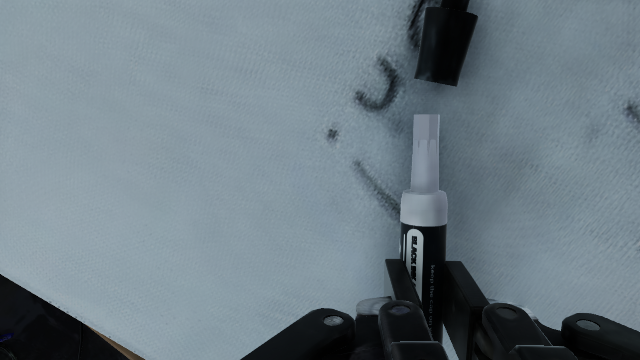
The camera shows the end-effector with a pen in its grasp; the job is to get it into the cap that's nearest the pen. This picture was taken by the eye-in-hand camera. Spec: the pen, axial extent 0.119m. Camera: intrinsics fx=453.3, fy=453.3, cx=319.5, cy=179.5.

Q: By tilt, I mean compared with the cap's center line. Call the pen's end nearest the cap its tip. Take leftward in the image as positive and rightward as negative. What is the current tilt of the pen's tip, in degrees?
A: 12°
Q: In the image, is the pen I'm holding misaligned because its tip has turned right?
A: No
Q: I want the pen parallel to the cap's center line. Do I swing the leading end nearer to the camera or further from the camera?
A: Nearer
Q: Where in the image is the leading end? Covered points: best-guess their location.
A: (426, 114)
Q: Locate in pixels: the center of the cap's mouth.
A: (435, 82)
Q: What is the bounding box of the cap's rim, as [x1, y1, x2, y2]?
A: [420, 79, 449, 85]
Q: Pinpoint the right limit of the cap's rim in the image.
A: (449, 85)
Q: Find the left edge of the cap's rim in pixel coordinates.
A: (420, 79)
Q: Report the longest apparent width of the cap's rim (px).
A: 29 px
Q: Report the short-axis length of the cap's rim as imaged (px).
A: 0 px
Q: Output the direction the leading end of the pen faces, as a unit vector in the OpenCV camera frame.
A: [0.00, -0.99, -0.13]
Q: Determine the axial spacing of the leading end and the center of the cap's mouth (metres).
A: 0.0113 m
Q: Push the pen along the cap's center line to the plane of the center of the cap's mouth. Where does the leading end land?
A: (434, 82)
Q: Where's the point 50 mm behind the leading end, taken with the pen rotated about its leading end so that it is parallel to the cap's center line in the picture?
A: (395, 244)
